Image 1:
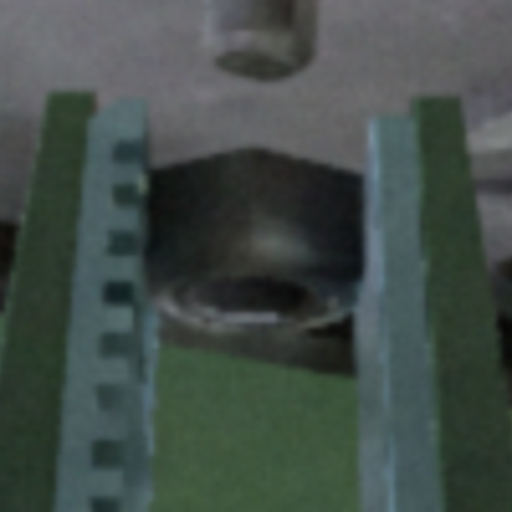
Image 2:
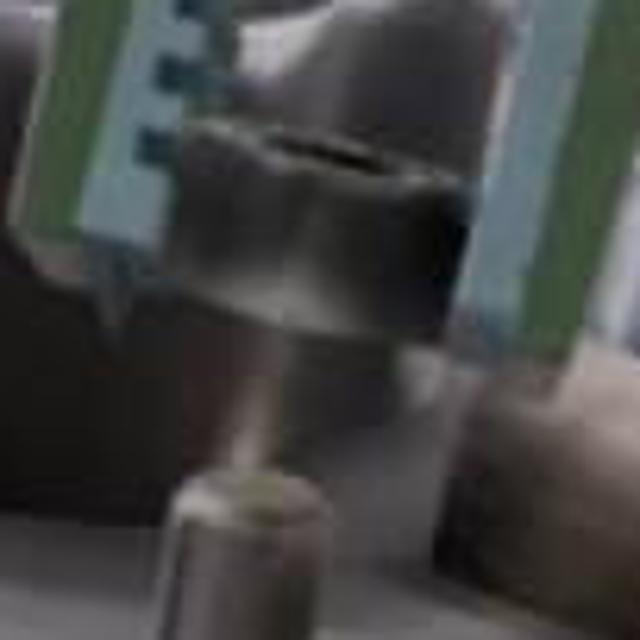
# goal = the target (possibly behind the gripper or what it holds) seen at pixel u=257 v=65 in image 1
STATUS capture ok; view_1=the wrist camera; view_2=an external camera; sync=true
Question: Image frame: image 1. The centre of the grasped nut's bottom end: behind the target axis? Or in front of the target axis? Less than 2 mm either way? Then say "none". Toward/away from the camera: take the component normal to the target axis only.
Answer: none
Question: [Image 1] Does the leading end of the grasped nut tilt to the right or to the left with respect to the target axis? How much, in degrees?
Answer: 4 deg left
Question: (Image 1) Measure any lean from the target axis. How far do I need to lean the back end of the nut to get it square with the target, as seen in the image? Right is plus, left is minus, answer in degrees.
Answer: -4°
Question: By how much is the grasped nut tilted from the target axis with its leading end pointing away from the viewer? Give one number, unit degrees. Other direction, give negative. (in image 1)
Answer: 8
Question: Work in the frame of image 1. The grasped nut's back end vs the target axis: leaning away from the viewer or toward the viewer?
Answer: toward
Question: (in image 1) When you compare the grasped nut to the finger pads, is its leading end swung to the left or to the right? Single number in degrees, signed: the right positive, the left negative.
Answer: 0
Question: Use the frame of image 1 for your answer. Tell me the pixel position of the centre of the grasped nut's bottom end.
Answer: [252, 199]
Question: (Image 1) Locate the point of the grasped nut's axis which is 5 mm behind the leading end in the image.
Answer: [251, 259]
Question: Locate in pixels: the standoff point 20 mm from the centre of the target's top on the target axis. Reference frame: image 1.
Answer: [236, 311]
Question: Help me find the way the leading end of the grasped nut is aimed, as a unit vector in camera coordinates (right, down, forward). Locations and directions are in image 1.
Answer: [-0.01, -0.94, 0.33]
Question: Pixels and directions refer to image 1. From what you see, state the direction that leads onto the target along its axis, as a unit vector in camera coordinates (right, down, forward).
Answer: [0.07, -0.98, 0.20]
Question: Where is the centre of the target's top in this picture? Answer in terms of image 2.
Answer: [258, 489]
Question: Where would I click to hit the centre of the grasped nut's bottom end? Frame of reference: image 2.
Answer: [299, 301]
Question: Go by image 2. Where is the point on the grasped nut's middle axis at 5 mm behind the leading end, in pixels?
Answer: [320, 214]
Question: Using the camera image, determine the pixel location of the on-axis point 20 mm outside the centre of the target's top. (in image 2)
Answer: [313, 149]
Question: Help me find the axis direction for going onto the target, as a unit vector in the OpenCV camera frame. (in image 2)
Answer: [-0.16, 0.95, 0.27]
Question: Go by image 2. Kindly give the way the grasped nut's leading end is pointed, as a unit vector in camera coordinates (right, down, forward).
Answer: [-0.24, 0.96, 0.14]
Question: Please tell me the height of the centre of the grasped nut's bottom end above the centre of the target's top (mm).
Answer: 11.2
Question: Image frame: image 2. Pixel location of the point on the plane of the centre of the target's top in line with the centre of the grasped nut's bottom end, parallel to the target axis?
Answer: [269, 488]
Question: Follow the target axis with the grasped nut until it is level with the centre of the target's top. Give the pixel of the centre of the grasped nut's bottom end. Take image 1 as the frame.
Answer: [263, 64]
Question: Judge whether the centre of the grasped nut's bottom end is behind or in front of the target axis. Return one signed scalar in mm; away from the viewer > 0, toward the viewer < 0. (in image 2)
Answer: 0.5
